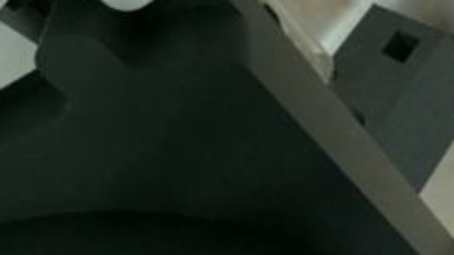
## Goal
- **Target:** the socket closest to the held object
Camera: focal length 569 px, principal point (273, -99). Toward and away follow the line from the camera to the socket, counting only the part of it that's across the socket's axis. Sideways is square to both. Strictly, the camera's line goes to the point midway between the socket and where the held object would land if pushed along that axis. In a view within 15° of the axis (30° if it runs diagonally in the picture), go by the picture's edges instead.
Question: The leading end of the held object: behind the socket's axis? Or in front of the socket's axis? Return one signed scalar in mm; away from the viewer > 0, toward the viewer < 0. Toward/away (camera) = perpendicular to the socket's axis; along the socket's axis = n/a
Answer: 8.3
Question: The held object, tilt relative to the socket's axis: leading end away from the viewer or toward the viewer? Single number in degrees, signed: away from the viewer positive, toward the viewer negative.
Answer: 0.5
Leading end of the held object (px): (323, 78)
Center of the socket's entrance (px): (343, 124)
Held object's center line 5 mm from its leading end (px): (316, 71)
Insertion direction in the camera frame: [0.50, 0.71, 0.50]
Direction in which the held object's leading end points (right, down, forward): [0.50, 0.70, 0.51]
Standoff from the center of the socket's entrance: 14.5 mm
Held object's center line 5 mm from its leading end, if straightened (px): (316, 70)
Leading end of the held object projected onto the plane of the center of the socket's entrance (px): (341, 100)
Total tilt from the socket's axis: 0.7°
